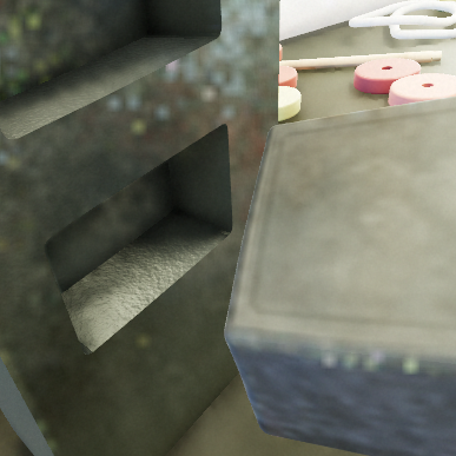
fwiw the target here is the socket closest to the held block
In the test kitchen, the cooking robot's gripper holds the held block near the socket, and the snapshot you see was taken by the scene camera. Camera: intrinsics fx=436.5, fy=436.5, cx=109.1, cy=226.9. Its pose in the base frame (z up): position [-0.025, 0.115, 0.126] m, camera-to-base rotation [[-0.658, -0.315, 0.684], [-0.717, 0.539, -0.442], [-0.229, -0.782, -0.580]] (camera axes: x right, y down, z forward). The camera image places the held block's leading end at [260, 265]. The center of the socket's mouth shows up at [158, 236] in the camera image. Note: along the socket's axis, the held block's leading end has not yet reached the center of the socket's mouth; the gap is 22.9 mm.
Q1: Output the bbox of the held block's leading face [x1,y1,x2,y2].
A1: [212, 122, 287, 435]
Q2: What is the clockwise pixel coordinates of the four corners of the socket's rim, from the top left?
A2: [41, 242], [227, 119], [233, 231], [85, 360]
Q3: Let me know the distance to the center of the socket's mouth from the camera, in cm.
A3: 9.5 cm
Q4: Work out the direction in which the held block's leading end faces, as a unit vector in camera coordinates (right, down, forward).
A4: [-0.85, 0.04, 0.53]
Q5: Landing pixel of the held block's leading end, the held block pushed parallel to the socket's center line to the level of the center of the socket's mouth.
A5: [167, 226]
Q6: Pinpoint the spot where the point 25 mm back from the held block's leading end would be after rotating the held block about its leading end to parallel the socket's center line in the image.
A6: [416, 330]
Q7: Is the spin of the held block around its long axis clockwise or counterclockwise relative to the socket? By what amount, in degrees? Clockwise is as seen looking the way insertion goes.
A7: Counterclockwise, 10.3°
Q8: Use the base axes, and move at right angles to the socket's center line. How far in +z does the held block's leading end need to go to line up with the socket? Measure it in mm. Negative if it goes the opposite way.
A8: -0.6
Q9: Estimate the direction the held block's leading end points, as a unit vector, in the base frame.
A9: [0.91, 0.39, -0.14]
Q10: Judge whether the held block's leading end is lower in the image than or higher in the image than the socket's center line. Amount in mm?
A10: Higher, 2.7 mm
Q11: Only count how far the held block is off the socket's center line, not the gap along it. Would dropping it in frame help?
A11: Yes
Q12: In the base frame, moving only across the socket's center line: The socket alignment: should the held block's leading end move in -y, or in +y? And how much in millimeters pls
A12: +y, 3.1 mm
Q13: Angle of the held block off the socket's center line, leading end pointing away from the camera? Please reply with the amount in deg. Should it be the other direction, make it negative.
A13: -9.3
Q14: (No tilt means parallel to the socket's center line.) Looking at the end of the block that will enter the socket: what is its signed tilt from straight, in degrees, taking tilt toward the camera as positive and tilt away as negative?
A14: 9.3°
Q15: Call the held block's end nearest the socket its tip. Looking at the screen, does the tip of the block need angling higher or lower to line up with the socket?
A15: Higher
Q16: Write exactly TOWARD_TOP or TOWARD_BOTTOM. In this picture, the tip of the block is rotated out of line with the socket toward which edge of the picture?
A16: TOWARD_BOTTOM
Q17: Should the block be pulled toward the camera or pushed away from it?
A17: pulled
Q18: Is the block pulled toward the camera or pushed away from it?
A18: pushed
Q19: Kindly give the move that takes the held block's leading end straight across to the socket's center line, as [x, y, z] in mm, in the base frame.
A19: [0.0, 3.1, -0.6]
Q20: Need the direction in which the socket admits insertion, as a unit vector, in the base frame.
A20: [1.00, 0.00, 0.00]
